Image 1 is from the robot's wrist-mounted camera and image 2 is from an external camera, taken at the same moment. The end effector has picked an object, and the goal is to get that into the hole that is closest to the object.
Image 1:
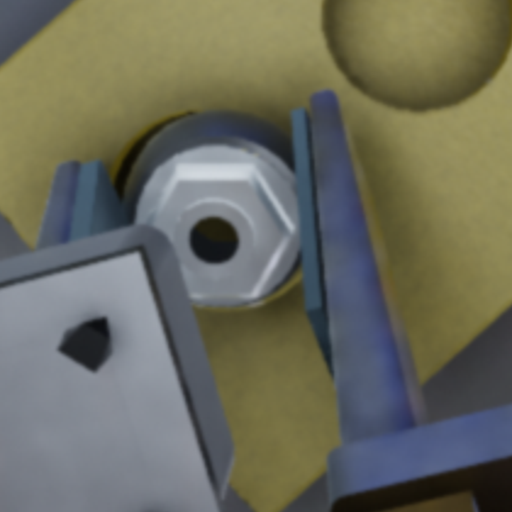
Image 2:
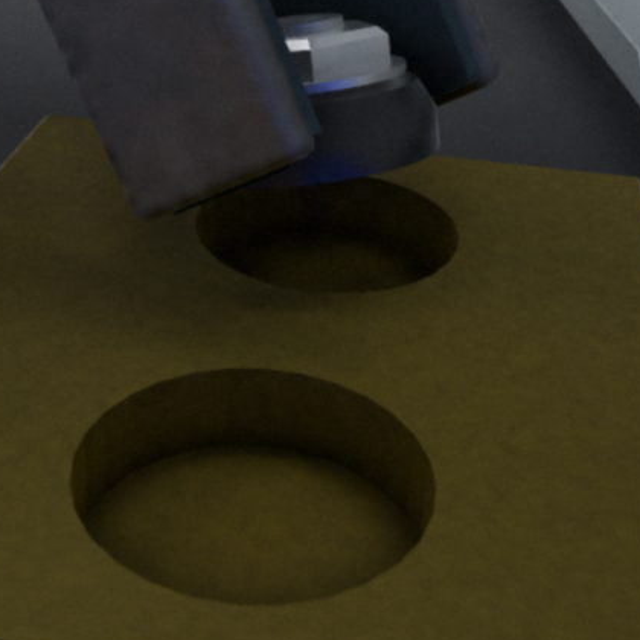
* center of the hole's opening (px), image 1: (199, 208)
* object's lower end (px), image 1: (225, 205)
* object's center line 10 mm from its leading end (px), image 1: (218, 228)
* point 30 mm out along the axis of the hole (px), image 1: (177, 219)
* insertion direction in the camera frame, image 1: [0.05, 0.09, 0.99]
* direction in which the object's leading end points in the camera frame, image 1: [0.08, -0.18, 0.98]
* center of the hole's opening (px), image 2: (326, 226)
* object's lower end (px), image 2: (304, 156)
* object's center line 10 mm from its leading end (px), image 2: (295, 66)
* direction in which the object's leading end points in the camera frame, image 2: [0.11, 0.97, 0.20]
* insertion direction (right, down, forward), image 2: [-0.03, 0.90, 0.42]
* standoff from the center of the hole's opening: 10.5 mm
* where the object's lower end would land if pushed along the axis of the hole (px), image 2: (299, 240)
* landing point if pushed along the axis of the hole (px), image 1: (230, 202)

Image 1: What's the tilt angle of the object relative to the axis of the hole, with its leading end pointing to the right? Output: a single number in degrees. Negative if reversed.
2

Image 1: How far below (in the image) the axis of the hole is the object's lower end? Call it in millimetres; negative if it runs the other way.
-1.0

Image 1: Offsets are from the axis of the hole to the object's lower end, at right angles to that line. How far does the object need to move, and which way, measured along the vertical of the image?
1.0 mm toward the bottom

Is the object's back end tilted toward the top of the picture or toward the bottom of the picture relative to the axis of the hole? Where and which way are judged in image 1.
down

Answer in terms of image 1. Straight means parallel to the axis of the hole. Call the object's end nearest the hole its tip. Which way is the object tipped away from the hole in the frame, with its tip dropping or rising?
rising

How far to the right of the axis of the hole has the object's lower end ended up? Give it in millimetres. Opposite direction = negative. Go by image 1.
4.9

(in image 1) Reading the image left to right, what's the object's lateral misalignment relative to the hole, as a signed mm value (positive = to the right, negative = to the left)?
+4.9 mm

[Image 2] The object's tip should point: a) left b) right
a

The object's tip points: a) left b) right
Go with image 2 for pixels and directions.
b
